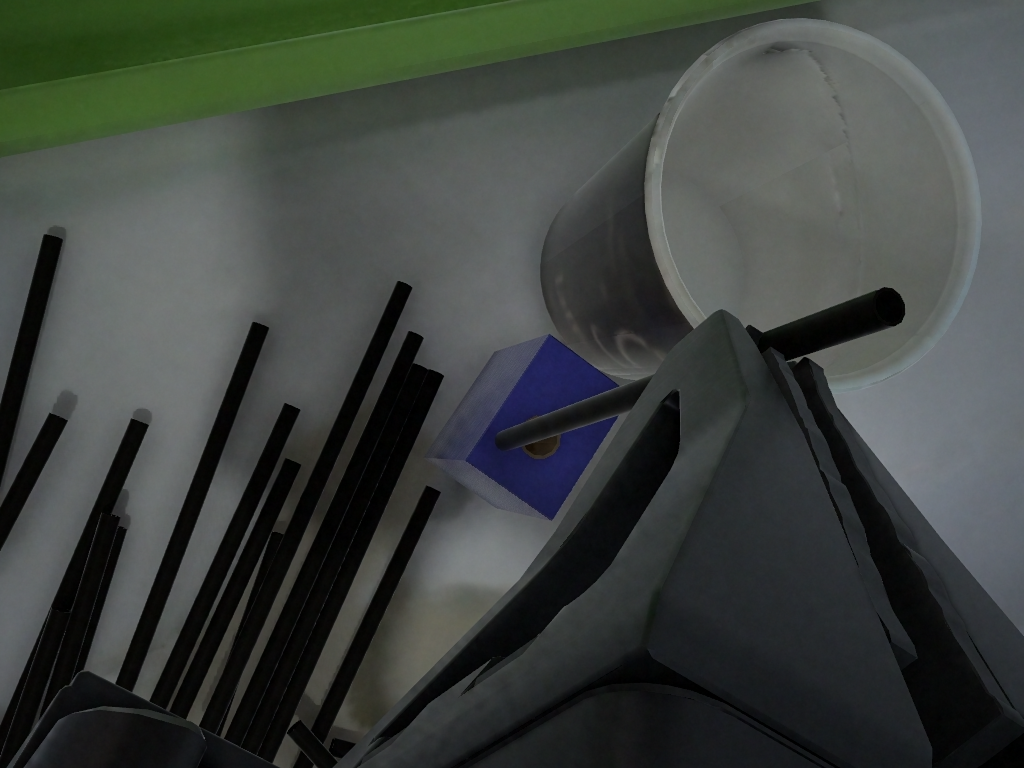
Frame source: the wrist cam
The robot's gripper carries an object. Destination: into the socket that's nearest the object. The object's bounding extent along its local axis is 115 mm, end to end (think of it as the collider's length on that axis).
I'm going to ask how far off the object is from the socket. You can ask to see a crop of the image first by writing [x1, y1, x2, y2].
[390, 350, 590, 550]
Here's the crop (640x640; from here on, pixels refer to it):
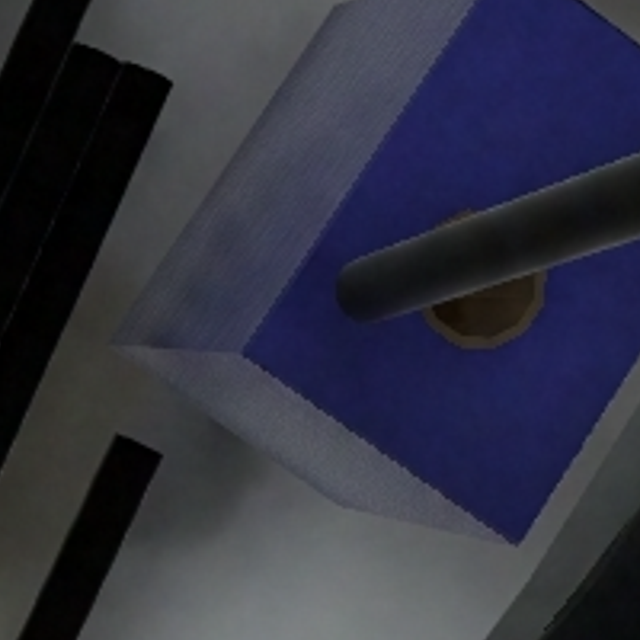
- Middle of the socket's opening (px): (480, 279)
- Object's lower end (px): (366, 291)
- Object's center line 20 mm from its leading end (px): (485, 249)
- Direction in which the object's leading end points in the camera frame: [-0.36, 0.17, 0.92]
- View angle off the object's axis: 22 degrees
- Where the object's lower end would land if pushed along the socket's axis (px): (356, 291)
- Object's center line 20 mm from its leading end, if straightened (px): (456, 290)

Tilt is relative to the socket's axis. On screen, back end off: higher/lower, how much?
Higher, 7°

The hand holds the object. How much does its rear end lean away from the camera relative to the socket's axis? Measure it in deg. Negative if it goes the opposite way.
5

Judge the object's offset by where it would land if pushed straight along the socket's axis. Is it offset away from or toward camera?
Toward

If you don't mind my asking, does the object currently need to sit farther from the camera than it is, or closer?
farther
